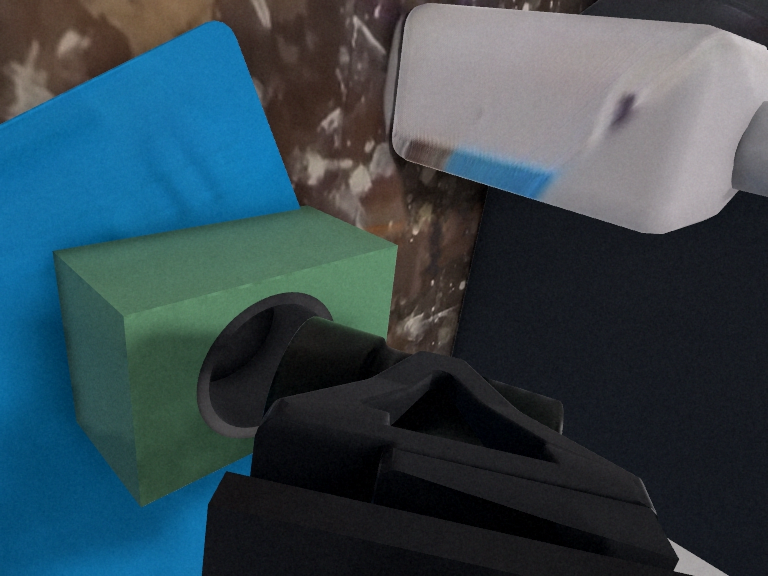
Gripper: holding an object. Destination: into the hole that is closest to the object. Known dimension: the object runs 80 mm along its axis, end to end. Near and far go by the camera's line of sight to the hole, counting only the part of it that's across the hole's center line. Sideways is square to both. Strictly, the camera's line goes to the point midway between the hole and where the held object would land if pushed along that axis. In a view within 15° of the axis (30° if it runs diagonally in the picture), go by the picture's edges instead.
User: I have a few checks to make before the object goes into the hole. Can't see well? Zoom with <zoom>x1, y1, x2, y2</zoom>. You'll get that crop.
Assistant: <zoom>100, 126, 550, 576</zoom>
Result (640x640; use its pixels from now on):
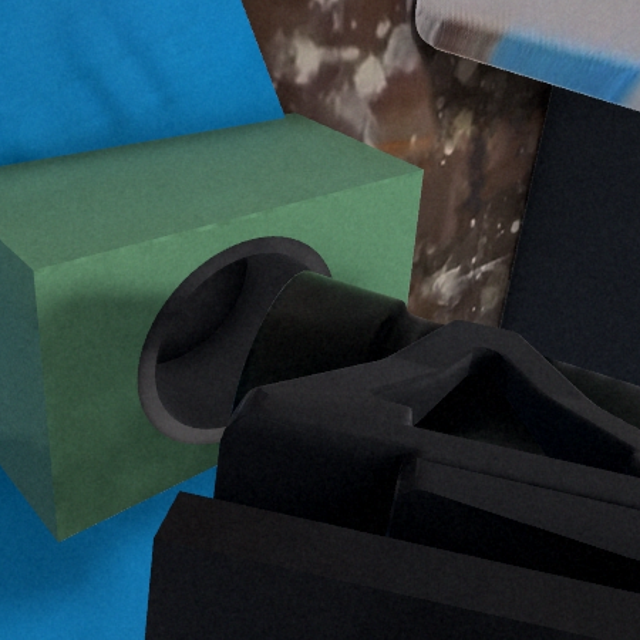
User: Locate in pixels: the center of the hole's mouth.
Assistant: (245, 342)
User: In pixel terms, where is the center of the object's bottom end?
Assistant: (274, 362)
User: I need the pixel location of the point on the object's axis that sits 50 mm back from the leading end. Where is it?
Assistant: (491, 437)
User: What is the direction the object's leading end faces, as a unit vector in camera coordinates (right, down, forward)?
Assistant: [-0.94, -0.29, 0.17]
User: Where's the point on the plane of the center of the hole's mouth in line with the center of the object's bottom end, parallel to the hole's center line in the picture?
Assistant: (237, 334)
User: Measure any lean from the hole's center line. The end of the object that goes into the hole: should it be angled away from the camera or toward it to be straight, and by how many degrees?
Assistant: Away from the camera, 24°
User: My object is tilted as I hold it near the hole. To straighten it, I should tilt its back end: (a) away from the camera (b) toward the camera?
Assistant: b
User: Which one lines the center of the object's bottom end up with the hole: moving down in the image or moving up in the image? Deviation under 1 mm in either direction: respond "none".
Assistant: none
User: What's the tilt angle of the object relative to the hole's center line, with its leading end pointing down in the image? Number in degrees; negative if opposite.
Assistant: 17
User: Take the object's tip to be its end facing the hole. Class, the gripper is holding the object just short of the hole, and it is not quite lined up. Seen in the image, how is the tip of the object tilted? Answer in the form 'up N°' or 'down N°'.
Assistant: down 17°
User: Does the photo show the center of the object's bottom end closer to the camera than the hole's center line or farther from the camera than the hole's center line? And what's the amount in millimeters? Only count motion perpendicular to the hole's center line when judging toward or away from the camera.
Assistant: closer, 3.7 mm
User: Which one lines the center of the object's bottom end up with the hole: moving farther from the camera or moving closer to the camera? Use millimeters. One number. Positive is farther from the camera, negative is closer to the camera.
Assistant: 3.7
